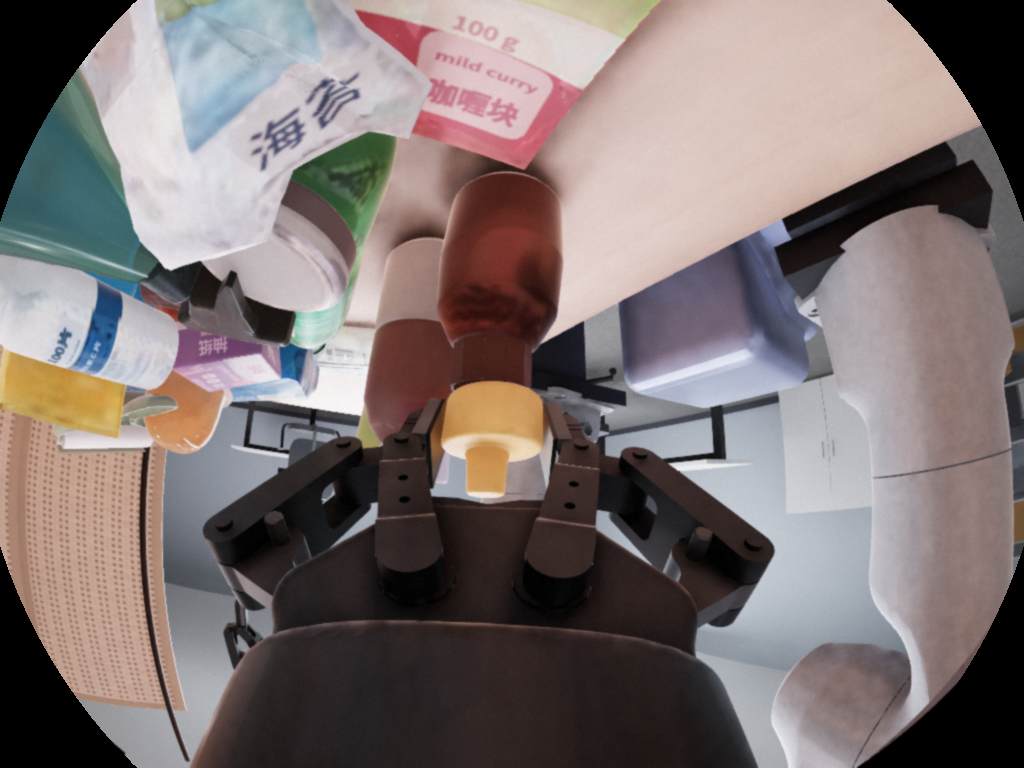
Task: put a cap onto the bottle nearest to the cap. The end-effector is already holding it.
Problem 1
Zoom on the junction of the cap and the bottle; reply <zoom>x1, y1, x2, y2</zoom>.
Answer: <zoom>370, 350, 550, 530</zoom>
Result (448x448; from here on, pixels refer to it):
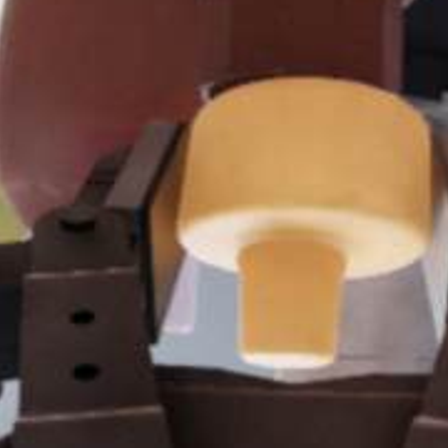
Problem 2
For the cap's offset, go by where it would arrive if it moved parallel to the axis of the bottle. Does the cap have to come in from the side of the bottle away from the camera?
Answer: No
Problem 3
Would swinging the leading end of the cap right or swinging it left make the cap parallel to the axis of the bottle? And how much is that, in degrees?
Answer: 0 degrees
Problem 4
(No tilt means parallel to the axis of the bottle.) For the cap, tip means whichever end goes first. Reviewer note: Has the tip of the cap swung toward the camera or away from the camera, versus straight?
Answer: The tip has swung 12° away from the camera.
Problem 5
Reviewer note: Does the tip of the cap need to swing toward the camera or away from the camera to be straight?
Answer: The tip needs to swing 12° toward the camera.
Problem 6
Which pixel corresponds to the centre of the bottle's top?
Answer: [299, 99]
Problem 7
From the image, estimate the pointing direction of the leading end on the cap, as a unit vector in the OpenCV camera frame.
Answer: [0.01, -0.89, 0.46]
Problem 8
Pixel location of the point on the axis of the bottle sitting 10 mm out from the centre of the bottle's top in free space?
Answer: [297, 156]
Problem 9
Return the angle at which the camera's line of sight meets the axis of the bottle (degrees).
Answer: 75 degrees
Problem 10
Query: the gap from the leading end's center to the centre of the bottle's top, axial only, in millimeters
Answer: 5.7 mm
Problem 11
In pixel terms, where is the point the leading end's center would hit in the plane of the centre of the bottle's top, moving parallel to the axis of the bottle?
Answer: [312, 96]
